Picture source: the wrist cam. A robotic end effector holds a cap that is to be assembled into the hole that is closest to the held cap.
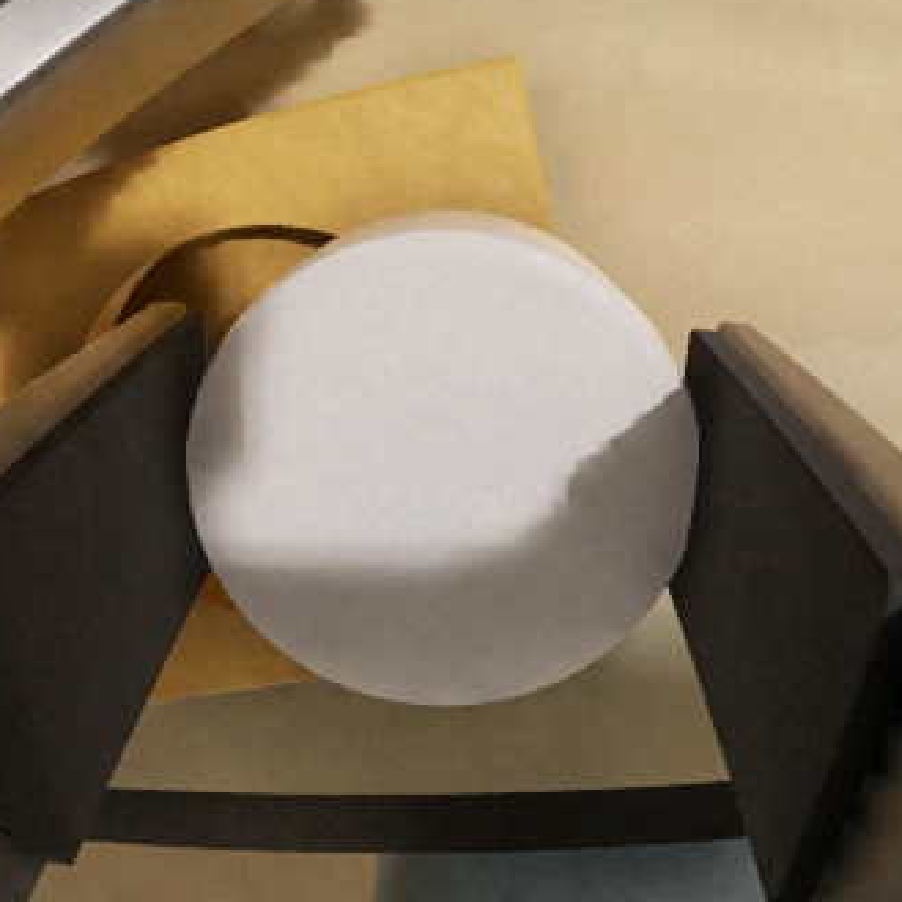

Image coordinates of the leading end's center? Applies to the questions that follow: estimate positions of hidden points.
(445, 431)
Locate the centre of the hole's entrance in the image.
(273, 440)
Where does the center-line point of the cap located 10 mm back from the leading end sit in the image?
(444, 460)
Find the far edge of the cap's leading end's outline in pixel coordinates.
(385, 611)
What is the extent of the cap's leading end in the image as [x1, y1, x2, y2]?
[230, 211, 662, 619]
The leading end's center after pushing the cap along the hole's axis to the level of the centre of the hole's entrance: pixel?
(446, 420)
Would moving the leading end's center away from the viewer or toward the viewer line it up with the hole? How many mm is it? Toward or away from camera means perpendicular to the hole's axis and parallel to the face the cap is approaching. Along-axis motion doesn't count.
9 mm away
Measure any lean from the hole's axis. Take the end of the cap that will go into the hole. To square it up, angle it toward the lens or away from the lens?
Toward the lens
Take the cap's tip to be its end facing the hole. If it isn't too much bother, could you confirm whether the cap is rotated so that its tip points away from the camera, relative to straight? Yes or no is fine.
Yes
